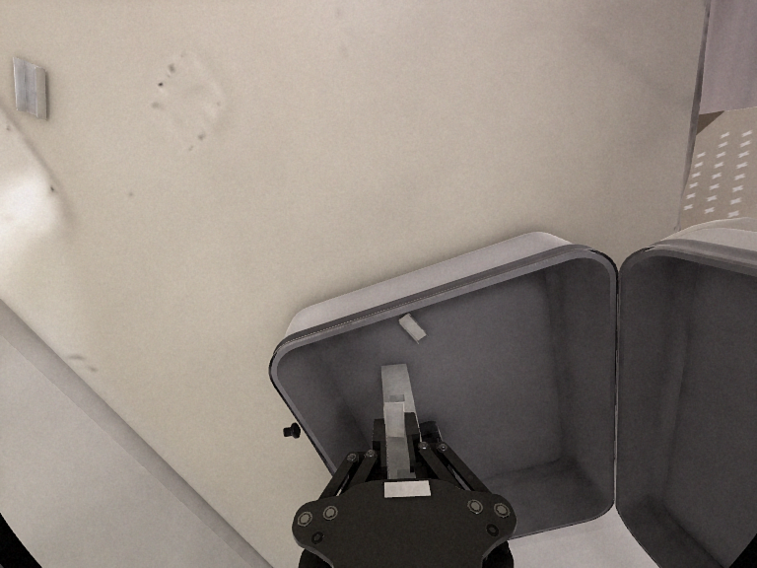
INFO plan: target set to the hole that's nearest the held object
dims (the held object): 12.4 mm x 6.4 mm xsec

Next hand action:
Twist the held object 9.9 degrees counterclockwise, as seen from its back end. Shift the held object 6 mm right and 3 mm to the near side. Then push it straight in.

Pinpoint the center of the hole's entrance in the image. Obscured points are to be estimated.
(407,475)

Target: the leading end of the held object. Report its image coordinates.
(395,440)

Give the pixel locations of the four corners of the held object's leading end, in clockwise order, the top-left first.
(387,435), (405,436), (405,445), (386,444)

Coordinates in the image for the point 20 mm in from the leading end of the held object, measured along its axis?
(394,419)

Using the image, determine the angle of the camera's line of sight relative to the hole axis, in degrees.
31.1

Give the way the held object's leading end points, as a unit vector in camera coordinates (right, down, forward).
[0.06, 0.90, 0.43]

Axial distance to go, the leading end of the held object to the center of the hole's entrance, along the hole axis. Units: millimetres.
32 mm

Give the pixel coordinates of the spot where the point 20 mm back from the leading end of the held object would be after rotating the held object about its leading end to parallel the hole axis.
(394,419)

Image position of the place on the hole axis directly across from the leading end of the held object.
(405,444)

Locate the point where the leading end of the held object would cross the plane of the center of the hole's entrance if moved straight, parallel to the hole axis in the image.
(398,470)

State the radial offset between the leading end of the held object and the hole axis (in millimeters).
7
